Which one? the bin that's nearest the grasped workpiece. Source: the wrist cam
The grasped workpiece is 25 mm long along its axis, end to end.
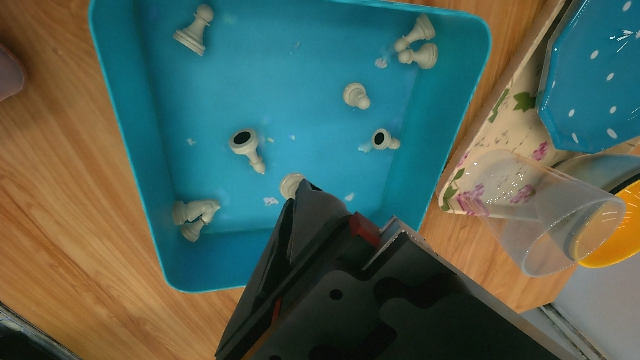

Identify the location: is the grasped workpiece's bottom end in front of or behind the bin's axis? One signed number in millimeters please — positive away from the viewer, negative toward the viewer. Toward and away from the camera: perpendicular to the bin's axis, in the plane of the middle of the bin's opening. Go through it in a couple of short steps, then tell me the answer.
Leading end at [292, 184], bin at [311, 179]
Gap along the axis ≈ 4.0 mm
Pushed straight in, it lands at [291, 181]
Its miss has a component of 5.5 px toward the viewer
Scale that way ≈ 1.39 px/mm
Offset = 5.5 / 1.39 = 4.0 mm
Final answer: -4.0
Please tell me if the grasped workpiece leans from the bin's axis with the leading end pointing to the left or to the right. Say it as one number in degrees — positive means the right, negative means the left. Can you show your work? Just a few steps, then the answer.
Leading end at [292, 184]
10 mm back along its center line: [299, 193]
If it were straight, that would be at [295, 195]
The difference has a component of 4.3 px to the right
At about 1.87 px/mm, that's 4.3 / 1.87 = 2.3 mm
Its tail end leans asin(2.3 / 10) = 13° that way, so its leading end points to the left
Final answer: -13
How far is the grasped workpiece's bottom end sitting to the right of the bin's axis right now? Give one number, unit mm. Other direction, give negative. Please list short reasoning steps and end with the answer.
Leading end at [292, 184], bin at [311, 179]
Gap along the axis ≈ 4.0 mm
Pushed straight in, it lands at [291, 181]
Its miss has a component of 19.1 px to the left
Scale that way ≈ 1.72 px/mm
Offset = 19.1 / 1.72 = 11.1 mm
Final answer: -11.1
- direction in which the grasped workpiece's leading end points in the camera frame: [-0.46, -0.46, 0.76]
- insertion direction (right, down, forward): [-0.25, -0.55, 0.80]
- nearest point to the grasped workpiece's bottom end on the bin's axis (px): [313, 183]
